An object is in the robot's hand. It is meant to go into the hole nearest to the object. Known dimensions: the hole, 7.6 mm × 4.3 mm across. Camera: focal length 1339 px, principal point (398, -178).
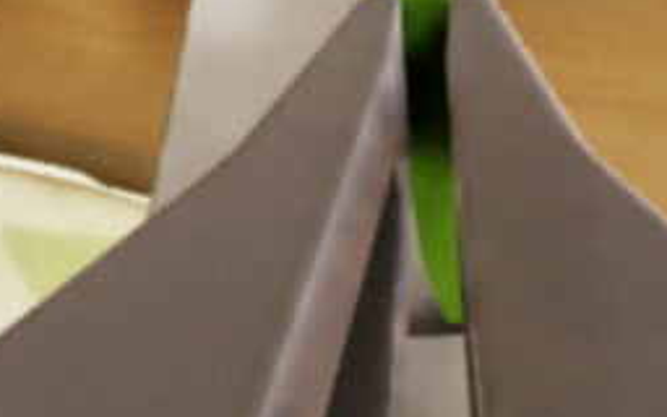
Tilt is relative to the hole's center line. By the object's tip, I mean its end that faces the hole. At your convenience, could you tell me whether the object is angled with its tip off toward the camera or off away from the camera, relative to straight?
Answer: Toward
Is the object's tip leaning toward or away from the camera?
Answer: It's leaning toward the camera.
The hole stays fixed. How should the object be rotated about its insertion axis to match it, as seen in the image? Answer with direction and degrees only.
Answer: counterclockwise 10 degrees
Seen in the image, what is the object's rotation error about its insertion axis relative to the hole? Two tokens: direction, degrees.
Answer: clockwise 10
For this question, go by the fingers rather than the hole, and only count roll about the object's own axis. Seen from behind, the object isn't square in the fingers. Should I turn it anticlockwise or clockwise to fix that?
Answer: anticlockwise
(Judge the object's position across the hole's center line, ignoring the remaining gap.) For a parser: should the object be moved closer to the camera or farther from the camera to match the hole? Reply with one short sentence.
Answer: It should be moved farther from the camera.
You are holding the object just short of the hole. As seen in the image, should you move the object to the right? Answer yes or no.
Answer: No
